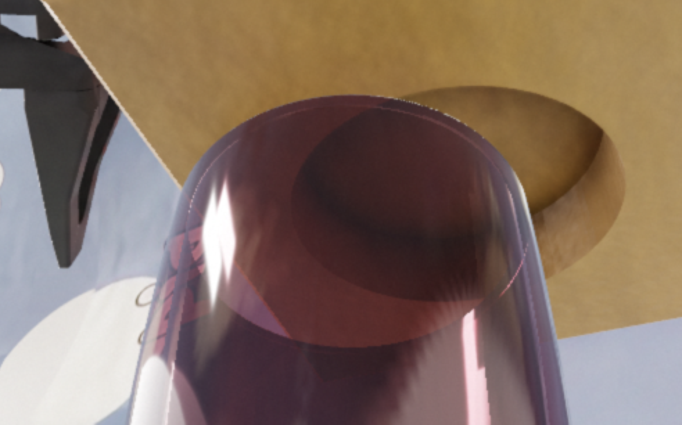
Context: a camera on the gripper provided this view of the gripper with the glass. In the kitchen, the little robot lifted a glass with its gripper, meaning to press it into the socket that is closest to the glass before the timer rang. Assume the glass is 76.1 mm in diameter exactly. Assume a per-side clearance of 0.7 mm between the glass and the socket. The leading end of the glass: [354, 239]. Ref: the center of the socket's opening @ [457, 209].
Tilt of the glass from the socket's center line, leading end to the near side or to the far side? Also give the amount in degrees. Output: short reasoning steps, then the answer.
If it were straight, the glass would be seen about 53° from end-on
It's seen about 44° from end-on
Its rear end leans 53 - 44 = 9° to the near side, so its leading end points to the far side
So: 9° to the far side

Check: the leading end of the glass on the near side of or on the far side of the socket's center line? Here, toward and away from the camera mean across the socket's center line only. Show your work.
Leading end at [354, 239], socket at [457, 209]
Gap along the axis ≈ 11.8 mm
Pushed straight in, it lands at [353, 197]
Its miss has a component of 18.3 px to the near side
Scale that way ≈ 2.77 px/mm
Offset = 18.3 / 2.77 = 6.6 mm
So: Near side

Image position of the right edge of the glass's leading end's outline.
[529, 228]

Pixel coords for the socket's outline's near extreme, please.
[458, 86]

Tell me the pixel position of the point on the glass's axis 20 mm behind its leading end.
[352, 311]

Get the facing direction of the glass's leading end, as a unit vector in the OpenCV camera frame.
[-0.03, -0.55, 0.83]

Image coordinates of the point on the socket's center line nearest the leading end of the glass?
[463, 250]

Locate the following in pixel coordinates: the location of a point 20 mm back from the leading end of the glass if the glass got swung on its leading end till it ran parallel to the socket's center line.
[354, 321]
